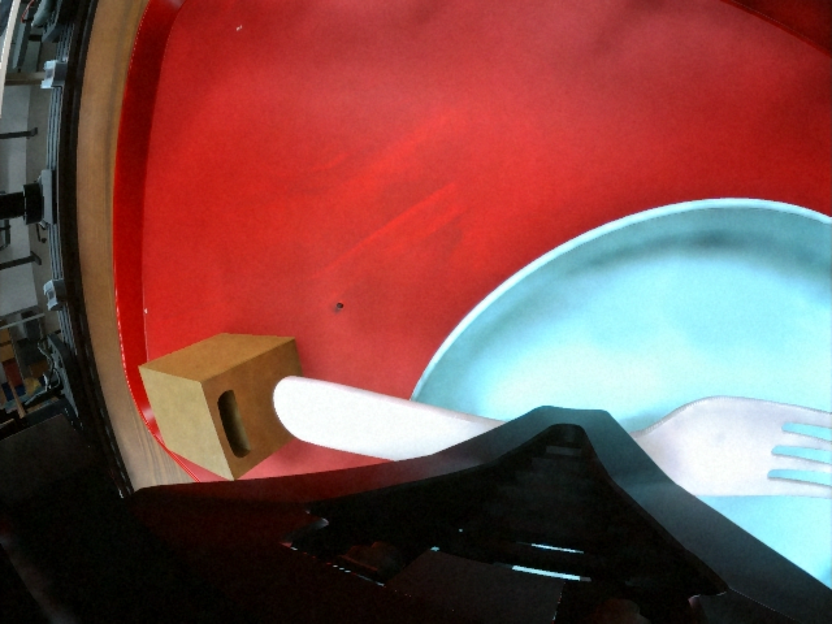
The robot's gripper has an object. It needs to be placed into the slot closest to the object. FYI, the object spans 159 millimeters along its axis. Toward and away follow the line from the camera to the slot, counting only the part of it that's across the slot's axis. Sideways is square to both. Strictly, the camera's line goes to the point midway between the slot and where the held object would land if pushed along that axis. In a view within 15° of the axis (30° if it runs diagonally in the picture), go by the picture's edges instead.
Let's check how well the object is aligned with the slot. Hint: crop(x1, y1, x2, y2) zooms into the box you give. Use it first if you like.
crop(100, 220, 440, 560)
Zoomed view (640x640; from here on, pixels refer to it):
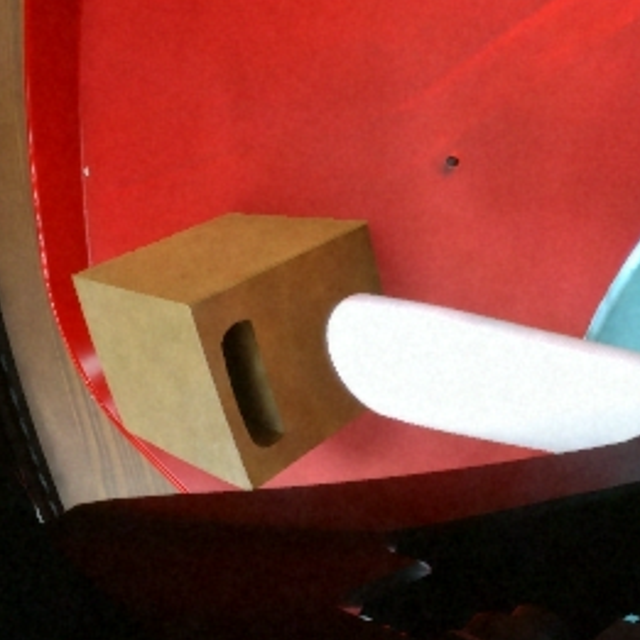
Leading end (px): x=334, y=348
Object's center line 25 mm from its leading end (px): x=446, y=371
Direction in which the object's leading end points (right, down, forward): [-0.88, 0.00, 0.47]
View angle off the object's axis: 43°
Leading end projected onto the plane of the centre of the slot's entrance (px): x=273, y=335
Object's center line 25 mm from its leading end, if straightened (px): x=447, y=370

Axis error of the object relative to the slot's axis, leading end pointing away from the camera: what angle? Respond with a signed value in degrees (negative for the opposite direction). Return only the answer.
+1

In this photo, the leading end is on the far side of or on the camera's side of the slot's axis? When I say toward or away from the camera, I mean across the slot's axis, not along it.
Far side

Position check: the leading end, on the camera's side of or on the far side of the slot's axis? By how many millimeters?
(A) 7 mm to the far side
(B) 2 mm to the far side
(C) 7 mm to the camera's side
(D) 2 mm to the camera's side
B

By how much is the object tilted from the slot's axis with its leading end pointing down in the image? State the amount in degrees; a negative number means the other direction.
0

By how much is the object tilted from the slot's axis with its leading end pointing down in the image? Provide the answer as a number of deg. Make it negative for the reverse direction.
0
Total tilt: 1°
